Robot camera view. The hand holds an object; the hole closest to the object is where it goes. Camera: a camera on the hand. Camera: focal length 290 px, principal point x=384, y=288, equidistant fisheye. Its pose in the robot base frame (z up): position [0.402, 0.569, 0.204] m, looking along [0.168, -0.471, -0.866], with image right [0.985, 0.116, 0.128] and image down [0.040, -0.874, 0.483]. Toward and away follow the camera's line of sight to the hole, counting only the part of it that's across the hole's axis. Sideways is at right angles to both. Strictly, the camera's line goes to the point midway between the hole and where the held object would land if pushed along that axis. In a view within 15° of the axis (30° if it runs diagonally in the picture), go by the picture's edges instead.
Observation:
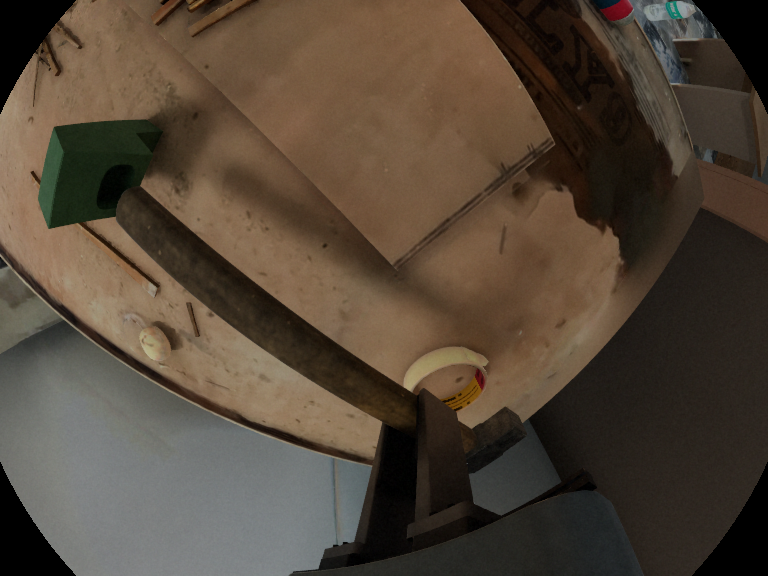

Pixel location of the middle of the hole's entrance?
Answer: x=115, y=187
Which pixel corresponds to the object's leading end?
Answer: x=126, y=201
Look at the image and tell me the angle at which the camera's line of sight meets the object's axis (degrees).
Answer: 54
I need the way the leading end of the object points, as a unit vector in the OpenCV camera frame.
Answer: [-0.76, -0.60, -0.26]
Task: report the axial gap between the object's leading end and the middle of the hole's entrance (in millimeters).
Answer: 12.2
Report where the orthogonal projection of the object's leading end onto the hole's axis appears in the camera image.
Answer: x=123, y=198
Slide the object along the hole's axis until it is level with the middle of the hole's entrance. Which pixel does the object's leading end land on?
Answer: x=118, y=190
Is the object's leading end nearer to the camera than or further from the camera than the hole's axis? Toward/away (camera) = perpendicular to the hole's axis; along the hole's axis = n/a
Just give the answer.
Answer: further
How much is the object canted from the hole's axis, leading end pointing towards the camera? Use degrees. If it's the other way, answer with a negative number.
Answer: 7
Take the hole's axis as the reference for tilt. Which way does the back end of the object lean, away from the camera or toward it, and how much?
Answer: Away from the camera, 7 degrees.
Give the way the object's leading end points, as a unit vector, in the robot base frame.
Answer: [-0.82, 0.55, -0.16]
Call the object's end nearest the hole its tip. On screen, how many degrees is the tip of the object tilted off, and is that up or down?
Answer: 8°, down
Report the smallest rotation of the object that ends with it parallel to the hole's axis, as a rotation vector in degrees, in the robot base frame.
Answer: [-6, -9, -1]
